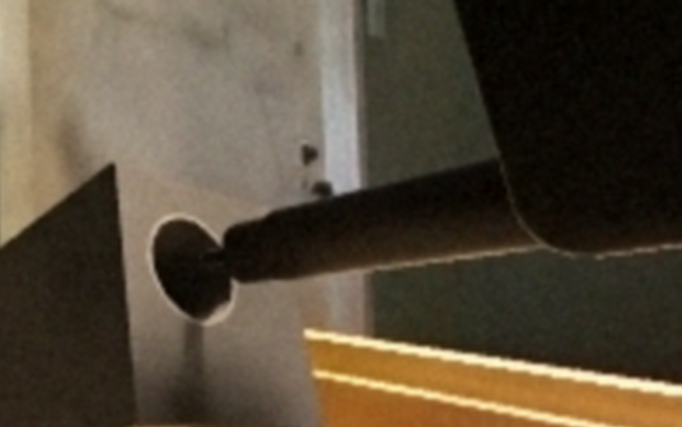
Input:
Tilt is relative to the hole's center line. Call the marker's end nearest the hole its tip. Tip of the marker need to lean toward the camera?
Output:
Yes

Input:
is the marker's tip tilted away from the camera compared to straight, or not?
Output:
yes

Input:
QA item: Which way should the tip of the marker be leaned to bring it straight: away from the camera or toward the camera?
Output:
The tip should be leaned 10° toward the camera.

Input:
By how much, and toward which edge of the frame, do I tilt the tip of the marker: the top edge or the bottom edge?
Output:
11° toward the bottom edge

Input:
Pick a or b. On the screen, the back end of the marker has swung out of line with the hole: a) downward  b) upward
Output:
a
